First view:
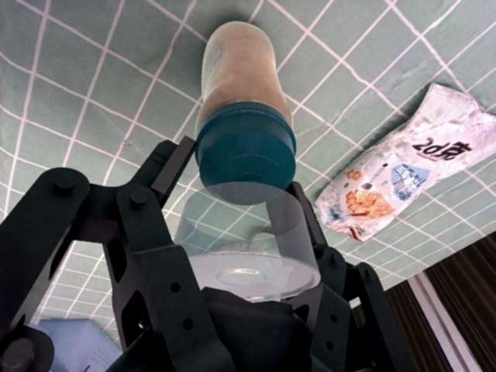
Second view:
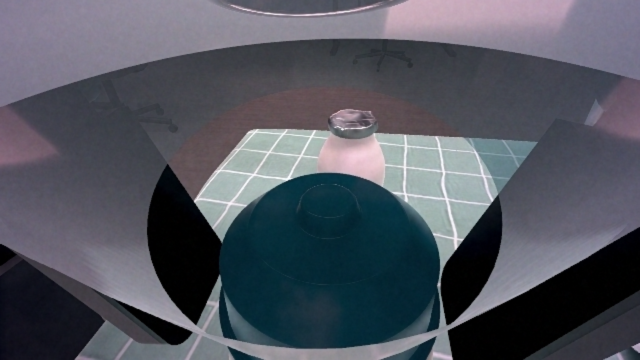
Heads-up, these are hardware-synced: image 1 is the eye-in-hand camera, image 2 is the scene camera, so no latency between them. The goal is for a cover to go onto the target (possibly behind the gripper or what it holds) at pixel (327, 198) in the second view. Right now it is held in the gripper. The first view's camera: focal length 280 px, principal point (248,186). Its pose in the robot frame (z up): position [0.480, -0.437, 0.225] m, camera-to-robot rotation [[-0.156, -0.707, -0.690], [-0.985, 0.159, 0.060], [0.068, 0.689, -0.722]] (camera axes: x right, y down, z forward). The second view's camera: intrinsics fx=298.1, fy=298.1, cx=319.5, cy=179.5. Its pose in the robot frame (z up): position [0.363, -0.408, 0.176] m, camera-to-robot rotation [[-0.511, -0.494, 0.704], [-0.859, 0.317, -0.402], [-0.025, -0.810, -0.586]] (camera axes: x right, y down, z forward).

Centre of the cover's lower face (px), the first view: (243,216)
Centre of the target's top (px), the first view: (249,189)
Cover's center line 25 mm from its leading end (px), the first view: (241,278)
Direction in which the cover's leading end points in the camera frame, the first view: [0.02, -0.82, 0.58]
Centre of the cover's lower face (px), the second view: (322,175)
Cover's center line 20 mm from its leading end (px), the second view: (316,31)
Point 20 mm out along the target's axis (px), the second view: (326,89)
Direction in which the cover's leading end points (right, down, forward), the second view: [0.03, 0.67, 0.74]
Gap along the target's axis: 9.7 mm
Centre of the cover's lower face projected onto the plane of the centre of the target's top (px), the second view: (323,223)
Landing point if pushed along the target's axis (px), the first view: (242,199)
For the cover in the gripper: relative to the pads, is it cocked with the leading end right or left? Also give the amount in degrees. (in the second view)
Left, 2°
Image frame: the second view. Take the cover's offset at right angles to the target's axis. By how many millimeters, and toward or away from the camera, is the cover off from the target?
6.4 mm toward the camera.
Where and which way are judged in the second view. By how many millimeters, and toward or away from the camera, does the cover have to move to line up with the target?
6.4 mm away from the camera.
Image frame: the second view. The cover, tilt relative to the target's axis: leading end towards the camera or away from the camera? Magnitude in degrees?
Away, 12°
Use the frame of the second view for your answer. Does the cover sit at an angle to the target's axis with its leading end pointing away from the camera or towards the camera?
Away
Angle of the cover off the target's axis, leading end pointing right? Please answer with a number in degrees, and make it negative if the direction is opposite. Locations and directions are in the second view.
0
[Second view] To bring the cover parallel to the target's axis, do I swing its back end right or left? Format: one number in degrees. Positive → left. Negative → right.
0
